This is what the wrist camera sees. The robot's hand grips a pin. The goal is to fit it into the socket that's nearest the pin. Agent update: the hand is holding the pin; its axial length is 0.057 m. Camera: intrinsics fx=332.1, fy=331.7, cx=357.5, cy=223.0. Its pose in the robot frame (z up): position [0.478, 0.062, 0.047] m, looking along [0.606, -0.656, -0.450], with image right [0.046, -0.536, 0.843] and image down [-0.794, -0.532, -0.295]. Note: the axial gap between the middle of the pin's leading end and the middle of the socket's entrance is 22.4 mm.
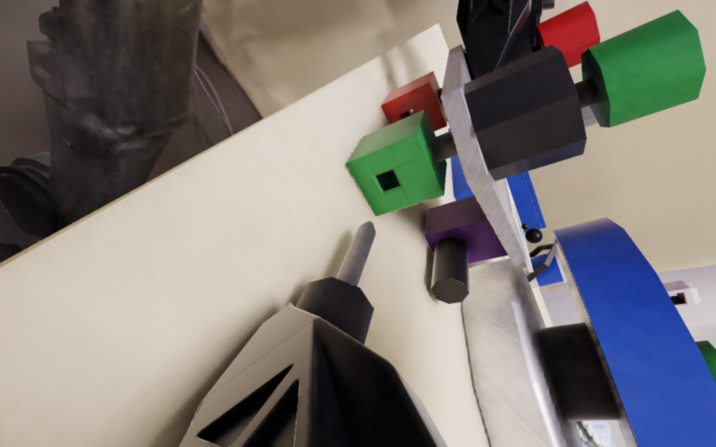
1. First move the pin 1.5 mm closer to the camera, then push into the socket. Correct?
Yes. It's already straight, so go ahead.
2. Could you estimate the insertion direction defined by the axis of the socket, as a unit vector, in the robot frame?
[0.94, -0.35, 0.02]
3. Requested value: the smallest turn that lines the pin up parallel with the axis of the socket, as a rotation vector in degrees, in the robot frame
[0, 0, 0]
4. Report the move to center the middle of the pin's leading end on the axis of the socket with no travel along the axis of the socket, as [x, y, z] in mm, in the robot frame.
[0.3, 0.8, 1.3]
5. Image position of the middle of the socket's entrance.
[387, 181]
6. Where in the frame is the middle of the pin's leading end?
[369, 223]
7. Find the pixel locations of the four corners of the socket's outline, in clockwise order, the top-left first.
[374, 177], [391, 170], [400, 186], [383, 192]
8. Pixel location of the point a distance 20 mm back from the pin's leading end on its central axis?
[350, 272]
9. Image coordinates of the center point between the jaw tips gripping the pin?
[292, 360]
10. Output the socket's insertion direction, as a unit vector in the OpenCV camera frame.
[0.25, -0.56, 0.79]
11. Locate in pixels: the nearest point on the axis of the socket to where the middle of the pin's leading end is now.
[372, 220]
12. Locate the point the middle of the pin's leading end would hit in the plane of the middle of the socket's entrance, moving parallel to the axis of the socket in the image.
[385, 185]
